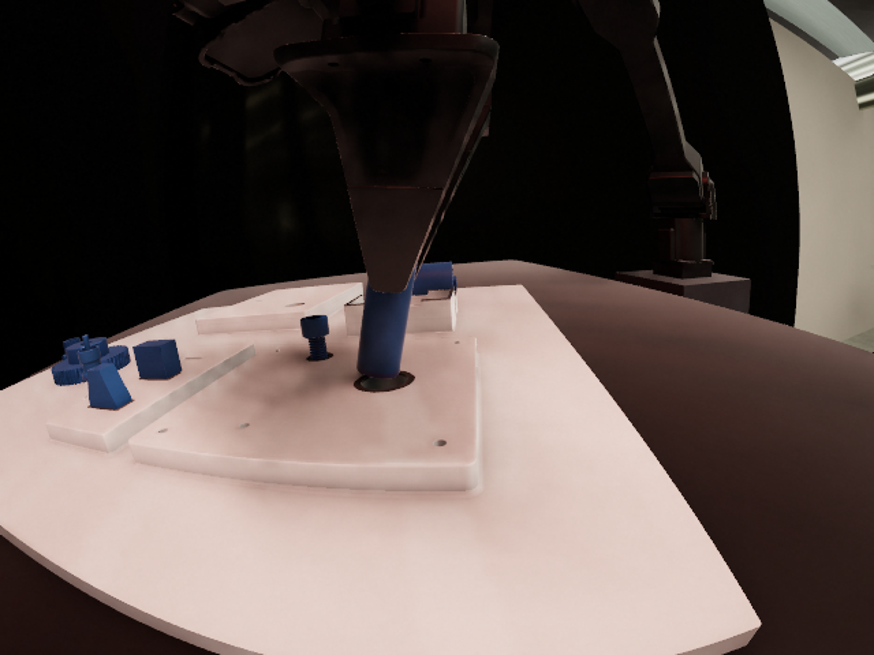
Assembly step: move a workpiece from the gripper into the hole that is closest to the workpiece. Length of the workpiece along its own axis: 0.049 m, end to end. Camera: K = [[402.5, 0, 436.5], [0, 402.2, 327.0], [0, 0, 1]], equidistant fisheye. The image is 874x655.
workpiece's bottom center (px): (377, 370)
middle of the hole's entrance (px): (384, 380)
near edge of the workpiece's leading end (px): (378, 379)
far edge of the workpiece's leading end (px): (377, 362)
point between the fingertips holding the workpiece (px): (396, 287)
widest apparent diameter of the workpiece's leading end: 43 px
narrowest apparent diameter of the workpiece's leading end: 17 px
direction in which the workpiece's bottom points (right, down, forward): [-0.17, 0.95, 0.26]
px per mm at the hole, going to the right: 2.8
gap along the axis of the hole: 0.2 cm
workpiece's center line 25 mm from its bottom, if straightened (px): (369, 303)
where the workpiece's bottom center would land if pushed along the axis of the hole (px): (378, 377)
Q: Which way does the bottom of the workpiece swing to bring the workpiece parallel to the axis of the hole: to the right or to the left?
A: right
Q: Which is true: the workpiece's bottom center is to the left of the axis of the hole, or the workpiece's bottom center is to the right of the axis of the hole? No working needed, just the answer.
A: left
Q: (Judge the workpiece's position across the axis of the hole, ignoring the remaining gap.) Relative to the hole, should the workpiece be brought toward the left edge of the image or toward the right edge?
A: It should be brought toward the right edge.
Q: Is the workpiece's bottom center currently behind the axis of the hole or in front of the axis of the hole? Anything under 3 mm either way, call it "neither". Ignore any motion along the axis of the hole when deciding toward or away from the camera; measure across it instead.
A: behind
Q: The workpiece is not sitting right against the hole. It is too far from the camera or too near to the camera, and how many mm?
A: Too far from the camera, by 4 mm.
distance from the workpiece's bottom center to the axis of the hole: 0.5 cm
